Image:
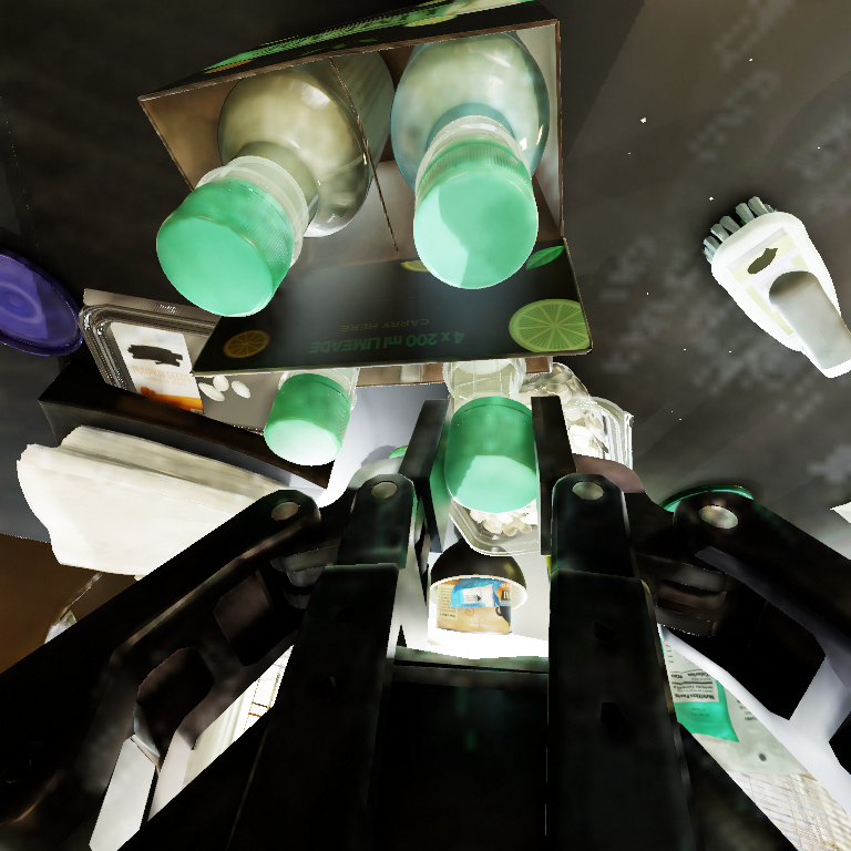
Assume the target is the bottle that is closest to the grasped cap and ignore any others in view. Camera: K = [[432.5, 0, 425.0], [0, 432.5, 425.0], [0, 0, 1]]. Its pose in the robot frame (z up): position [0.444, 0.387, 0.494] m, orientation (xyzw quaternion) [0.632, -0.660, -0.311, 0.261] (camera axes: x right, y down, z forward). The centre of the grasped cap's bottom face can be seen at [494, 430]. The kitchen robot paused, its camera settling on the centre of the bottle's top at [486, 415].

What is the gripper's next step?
Tilt the grasped cap's tail end 5° right and 5° away from the camera, pivoting on its leading end. Move the grasped cap 1.8 mm left and 2.5 mm away from the camera. Then slide it straight on.
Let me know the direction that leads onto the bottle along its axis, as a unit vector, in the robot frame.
[0.00, 0.00, -1.00]
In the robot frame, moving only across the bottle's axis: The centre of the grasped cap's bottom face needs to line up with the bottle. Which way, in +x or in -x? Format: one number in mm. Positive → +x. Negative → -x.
-2.7
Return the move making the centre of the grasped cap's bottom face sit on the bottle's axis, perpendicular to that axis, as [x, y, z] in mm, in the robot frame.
[-2.7, 1.6, 0.0]
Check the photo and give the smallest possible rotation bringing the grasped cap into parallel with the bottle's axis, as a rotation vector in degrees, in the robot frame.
[6, -4, 0]
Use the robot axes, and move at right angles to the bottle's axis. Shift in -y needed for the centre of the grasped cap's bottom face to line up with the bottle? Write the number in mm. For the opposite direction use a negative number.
-1.6
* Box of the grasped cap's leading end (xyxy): [450, 395, 539, 460]
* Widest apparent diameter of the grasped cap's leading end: 90 px
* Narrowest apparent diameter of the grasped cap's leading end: 64 px
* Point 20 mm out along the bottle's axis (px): [490, 470]
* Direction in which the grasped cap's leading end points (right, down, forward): [0.15, -0.68, 0.71]
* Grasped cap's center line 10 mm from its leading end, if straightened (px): [496, 458]
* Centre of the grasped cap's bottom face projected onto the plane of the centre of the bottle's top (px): [492, 409]
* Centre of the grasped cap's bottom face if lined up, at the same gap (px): [488, 436]
